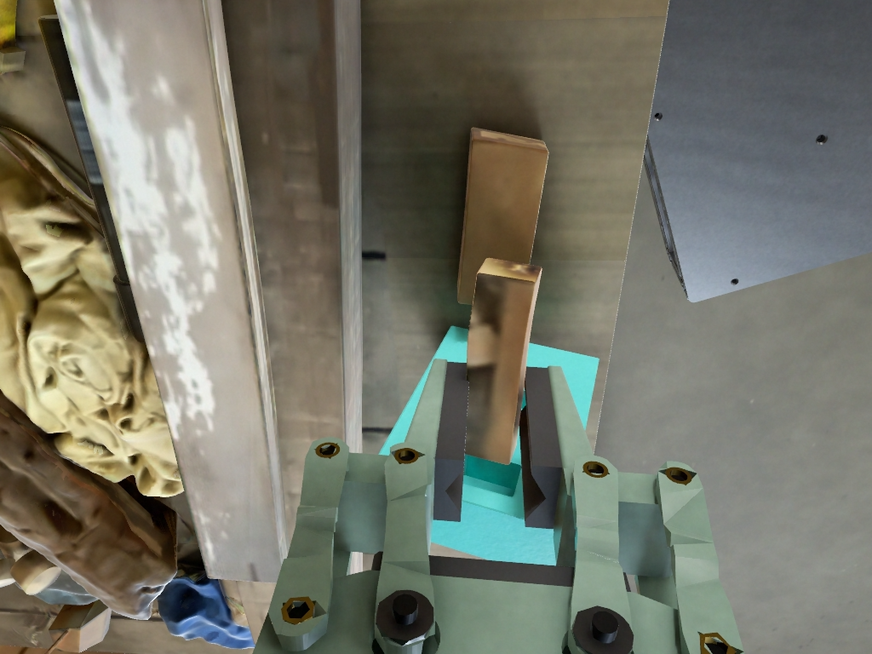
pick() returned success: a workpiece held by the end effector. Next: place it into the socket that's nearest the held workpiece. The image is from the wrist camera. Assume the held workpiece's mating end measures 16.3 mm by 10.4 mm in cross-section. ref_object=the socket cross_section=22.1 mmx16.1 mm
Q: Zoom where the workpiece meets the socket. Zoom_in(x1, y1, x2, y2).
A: zoom_in(310, 260, 570, 520)
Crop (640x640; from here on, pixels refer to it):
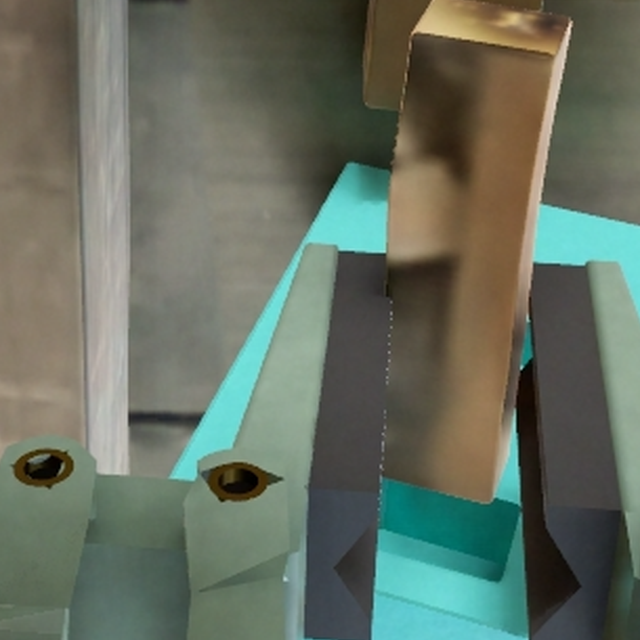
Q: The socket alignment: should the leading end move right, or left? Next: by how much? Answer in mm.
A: 0 mm
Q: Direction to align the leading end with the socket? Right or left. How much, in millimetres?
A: 0 mm
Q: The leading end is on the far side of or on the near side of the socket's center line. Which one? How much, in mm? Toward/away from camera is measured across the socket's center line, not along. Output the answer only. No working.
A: 3 mm to the near side
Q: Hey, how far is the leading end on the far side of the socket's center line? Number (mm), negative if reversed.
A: -3
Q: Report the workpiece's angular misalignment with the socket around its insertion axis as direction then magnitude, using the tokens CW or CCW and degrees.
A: CW 2
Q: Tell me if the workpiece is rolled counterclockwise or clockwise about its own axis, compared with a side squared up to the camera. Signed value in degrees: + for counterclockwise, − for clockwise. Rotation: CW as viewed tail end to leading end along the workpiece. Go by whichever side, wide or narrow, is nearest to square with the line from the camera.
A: -13
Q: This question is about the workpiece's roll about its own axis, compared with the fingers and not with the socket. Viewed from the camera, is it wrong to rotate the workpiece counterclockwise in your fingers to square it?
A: No
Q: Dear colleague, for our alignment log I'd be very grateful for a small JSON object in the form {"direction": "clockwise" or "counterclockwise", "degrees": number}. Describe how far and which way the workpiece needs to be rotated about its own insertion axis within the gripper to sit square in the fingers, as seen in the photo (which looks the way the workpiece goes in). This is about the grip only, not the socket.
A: {"direction": "counterclockwise", "degrees": 16}
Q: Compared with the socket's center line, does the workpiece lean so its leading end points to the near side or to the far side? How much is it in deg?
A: 0 deg
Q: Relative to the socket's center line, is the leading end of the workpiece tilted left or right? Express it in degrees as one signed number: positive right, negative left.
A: +1
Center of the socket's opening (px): (439, 522)
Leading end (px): (444, 469)
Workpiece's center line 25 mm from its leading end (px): (457, 333)
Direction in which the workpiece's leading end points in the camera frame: [-0.01, 0.82, 0.57]
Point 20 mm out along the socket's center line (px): (451, 424)
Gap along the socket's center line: 14 mm
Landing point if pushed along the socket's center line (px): (436, 536)
